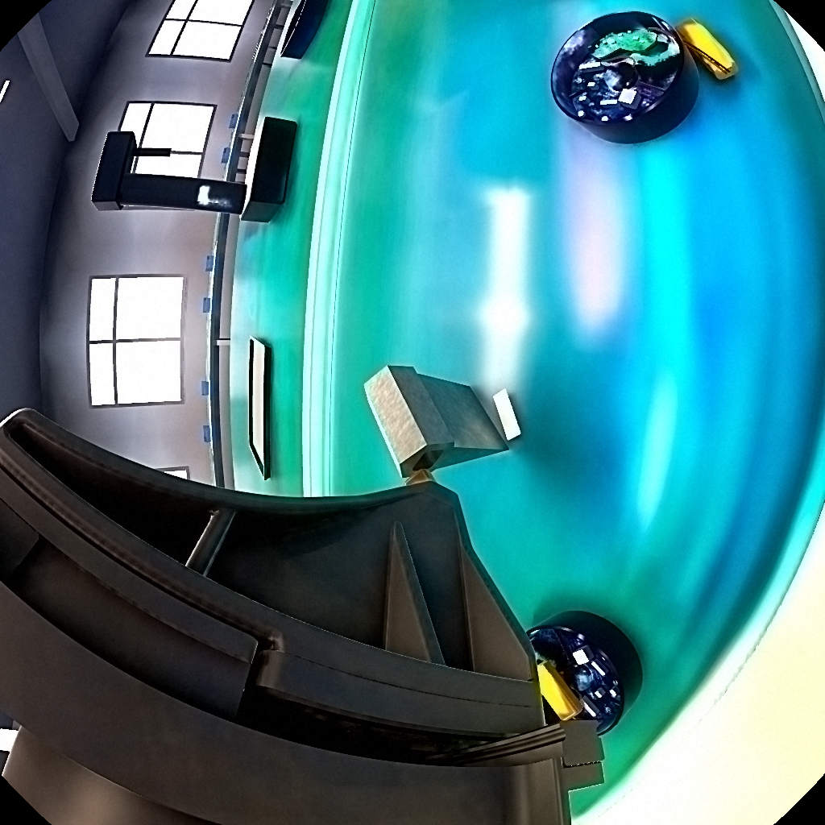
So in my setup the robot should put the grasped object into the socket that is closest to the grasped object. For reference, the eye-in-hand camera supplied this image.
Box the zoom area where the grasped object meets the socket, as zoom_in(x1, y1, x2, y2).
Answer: zoom_in(330, 410, 440, 520)
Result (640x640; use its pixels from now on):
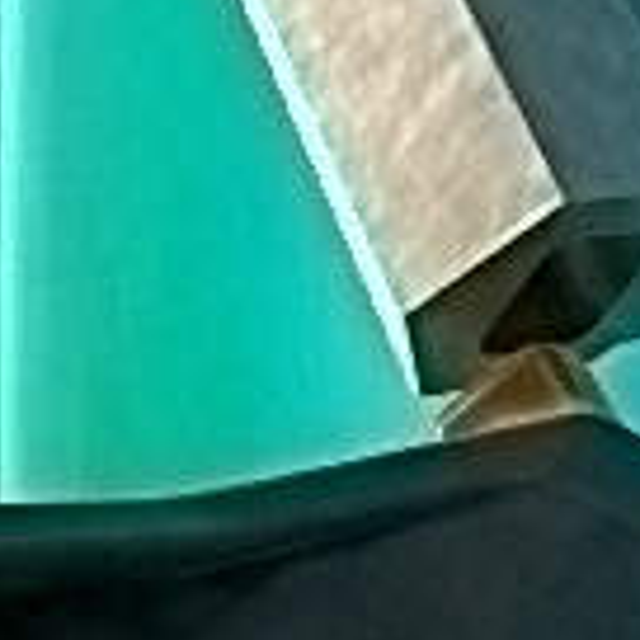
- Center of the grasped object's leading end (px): (496, 384)
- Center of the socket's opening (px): (568, 295)
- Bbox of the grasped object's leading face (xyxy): [421, 331, 571, 436]
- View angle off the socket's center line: 66°
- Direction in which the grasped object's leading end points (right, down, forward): [-0.47, -0.71, 0.53]
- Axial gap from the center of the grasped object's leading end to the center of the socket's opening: 0.003 m
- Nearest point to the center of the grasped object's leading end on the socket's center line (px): (590, 339)
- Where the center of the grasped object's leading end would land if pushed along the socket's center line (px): (476, 340)

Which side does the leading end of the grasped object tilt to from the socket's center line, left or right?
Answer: Left

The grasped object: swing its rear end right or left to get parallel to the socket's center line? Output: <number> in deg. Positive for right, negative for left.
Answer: -6

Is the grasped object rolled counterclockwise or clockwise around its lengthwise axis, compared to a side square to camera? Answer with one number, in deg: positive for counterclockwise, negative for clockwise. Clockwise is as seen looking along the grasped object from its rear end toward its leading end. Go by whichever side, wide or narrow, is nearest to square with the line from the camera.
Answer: 16

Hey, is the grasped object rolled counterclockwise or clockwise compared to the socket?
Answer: Clockwise
